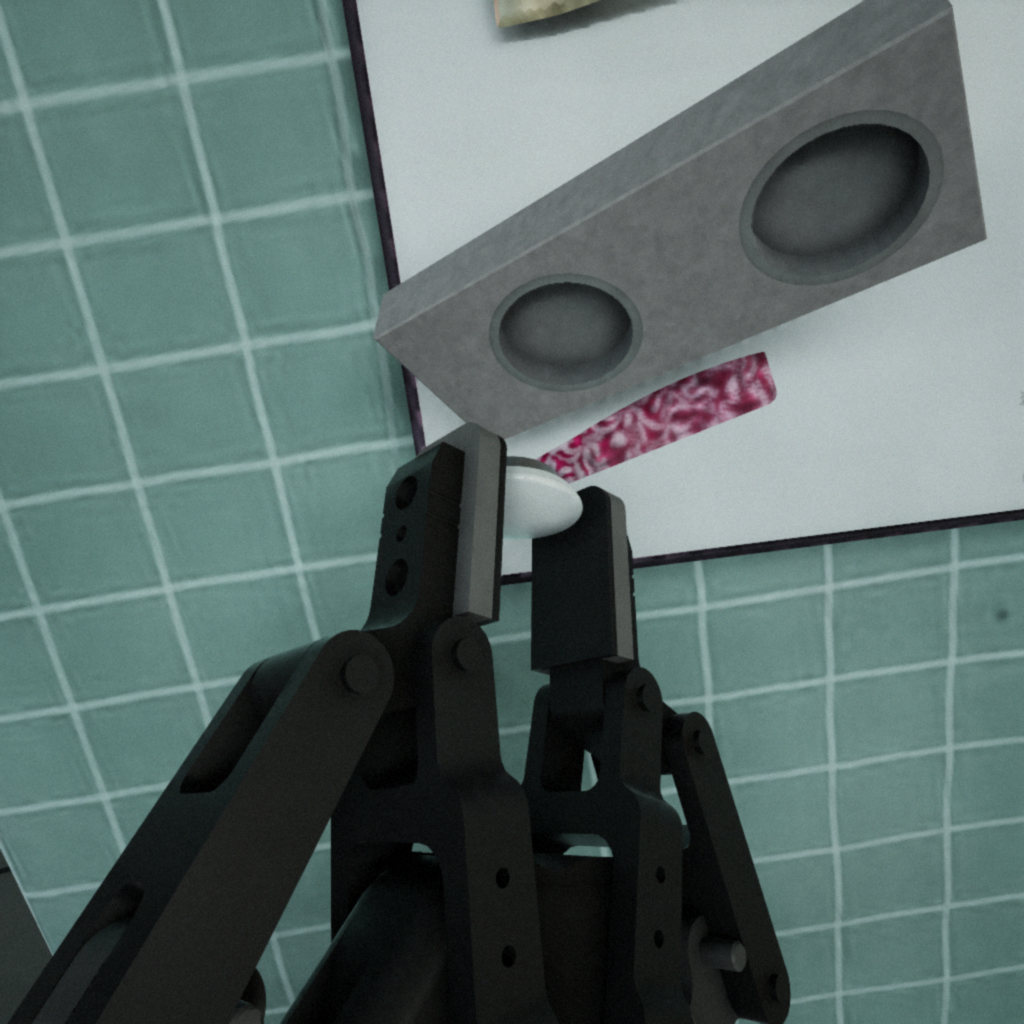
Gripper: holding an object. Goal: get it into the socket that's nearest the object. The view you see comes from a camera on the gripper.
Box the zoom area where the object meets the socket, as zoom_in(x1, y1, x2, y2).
zoom_in(310, 270, 740, 700)
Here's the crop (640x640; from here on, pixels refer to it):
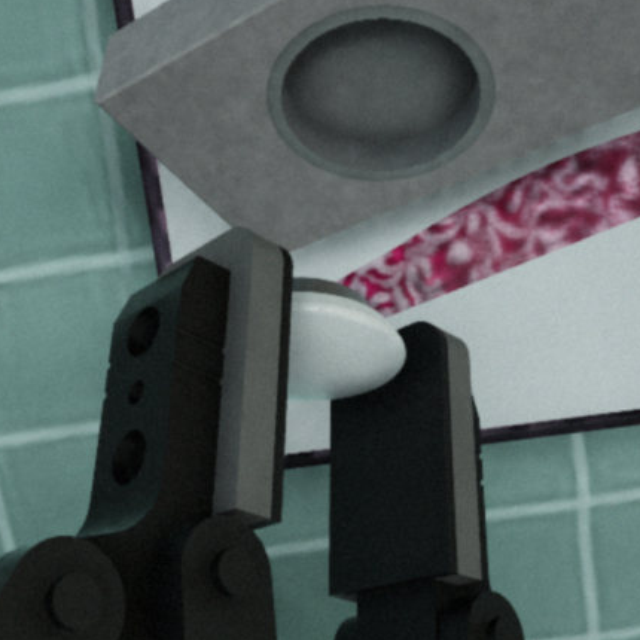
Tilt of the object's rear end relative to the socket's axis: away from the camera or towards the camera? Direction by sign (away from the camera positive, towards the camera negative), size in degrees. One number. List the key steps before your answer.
Leading end at (302, 311)
10 mm back along its center line: (300, 374)
If it were straight, that would be at (298, 369)
The difference has a component of 5.5 px away from the camera
At about 3.94 px/mm, that's 5.5 / 3.94 = 1.4 mm
Its rear end leans asin(1.4 / 10) = 8° that way, so its leading end points towards the camera
So: 8
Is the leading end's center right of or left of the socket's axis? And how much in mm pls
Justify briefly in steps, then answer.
Leading end at (302, 311), socket at (379, 101)
Gap along the axis ≈ 32.8 mm
Pushed straight in, it lands at (311, 147)
Its miss has a component of 66.8 px left
Scale that way ≈ 6.37 px/mm
Offset = 66.8 / 6.37 = 10.5 mm
So: 10.5 mm left
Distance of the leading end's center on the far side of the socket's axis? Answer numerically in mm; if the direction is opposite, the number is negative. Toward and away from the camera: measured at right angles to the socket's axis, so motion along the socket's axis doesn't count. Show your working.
Leading end at (302, 311), socket at (379, 101)
Gap along the axis ≈ 32.8 mm
Pushed straight in, it lands at (311, 147)
Its miss has a component of 48.3 px away from the camera
Scale that way ≈ 4.76 px/mm
Offset = 48.3 / 4.76 = 10.1 mm
So: 10.1
